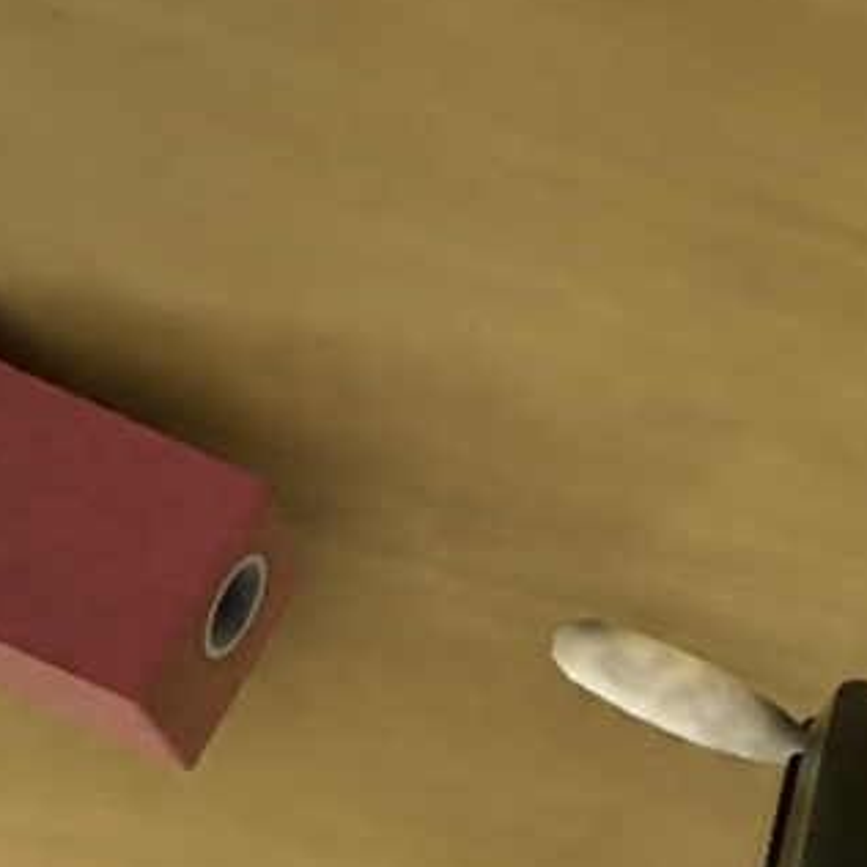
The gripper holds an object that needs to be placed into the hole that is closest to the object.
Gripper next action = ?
Tilt the object's tail end 4 degrees toward the viewer, pivoting on its leading end. Move the object 8.4 mm toward the bottom of the picture and 5.0 mm away from the viewer. Then guide it straight in.

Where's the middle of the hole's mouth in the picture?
(235,606)

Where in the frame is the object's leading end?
(554,635)

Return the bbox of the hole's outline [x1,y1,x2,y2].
[210, 562, 260, 649]

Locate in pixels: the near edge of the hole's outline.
(219,600)

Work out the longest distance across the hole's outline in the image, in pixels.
94 px

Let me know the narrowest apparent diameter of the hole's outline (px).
34 px

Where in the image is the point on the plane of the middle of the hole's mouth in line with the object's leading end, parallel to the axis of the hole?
(258,501)
